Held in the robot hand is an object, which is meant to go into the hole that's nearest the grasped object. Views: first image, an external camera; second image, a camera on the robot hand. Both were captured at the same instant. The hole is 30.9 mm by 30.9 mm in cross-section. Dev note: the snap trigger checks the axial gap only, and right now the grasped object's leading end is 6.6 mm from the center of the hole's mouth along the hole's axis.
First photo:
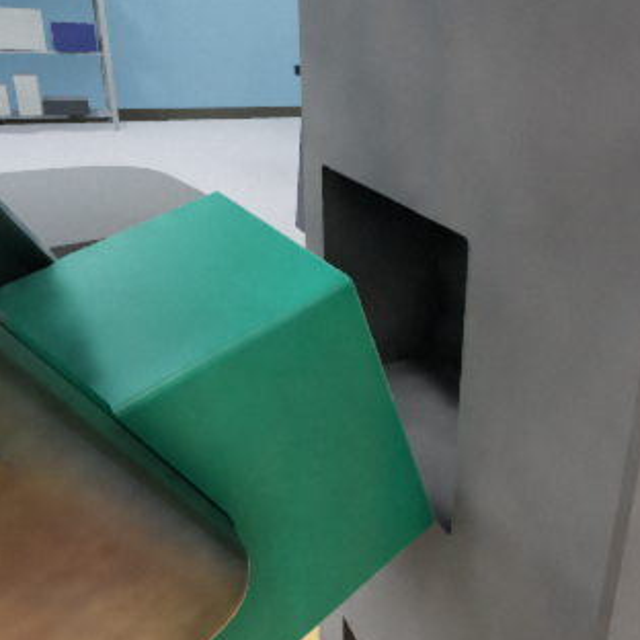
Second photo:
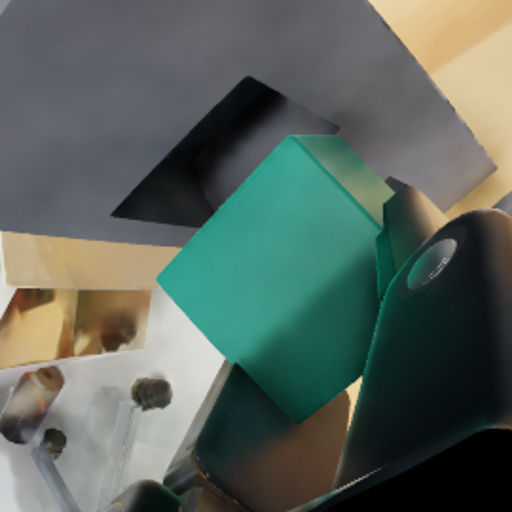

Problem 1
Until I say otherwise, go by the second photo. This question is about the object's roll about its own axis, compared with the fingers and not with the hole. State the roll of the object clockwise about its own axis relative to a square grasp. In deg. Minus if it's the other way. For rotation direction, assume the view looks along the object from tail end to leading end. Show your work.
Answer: Across its leading end, its midline runs from (197, 258) to (317, 132)
Square in the fingers, that would run from (198, 257) to (316, 132)
So it's rolled about 1° clockwise
Final answer: 1
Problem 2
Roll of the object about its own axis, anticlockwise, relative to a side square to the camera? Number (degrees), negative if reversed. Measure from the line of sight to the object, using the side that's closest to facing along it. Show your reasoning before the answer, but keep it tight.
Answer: Across its leading end, its midline runs from (197, 258) to (317, 132)
Square to the camera, that would run from (186, 261) to (320, 136)
So it's rolled about 20° anticlockwise
Final answer: 20
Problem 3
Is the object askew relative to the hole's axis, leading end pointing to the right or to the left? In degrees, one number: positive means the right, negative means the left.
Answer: -11
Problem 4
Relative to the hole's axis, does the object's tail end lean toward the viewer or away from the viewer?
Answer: Away
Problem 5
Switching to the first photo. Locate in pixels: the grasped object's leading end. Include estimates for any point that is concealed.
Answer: (322, 345)
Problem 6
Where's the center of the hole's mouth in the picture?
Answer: (379, 330)
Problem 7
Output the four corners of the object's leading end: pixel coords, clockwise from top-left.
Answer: (218, 187), (354, 275), (438, 522), (305, 384)
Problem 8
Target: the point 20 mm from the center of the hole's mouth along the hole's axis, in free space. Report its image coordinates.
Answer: (180, 380)
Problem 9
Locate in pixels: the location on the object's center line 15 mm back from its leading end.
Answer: (179, 435)
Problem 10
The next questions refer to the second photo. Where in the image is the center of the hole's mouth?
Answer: (233, 168)
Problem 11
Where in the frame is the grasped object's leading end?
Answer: (253, 198)
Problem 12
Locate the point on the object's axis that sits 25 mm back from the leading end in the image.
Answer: (363, 314)
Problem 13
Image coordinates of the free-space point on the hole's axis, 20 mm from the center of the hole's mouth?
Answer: (295, 269)
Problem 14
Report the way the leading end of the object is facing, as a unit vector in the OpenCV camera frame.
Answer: [-0.69, -0.71, 0.14]
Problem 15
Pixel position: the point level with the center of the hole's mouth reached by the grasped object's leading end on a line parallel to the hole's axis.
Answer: (234, 167)
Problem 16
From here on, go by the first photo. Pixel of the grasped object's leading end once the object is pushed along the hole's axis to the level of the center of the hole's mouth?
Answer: (380, 331)
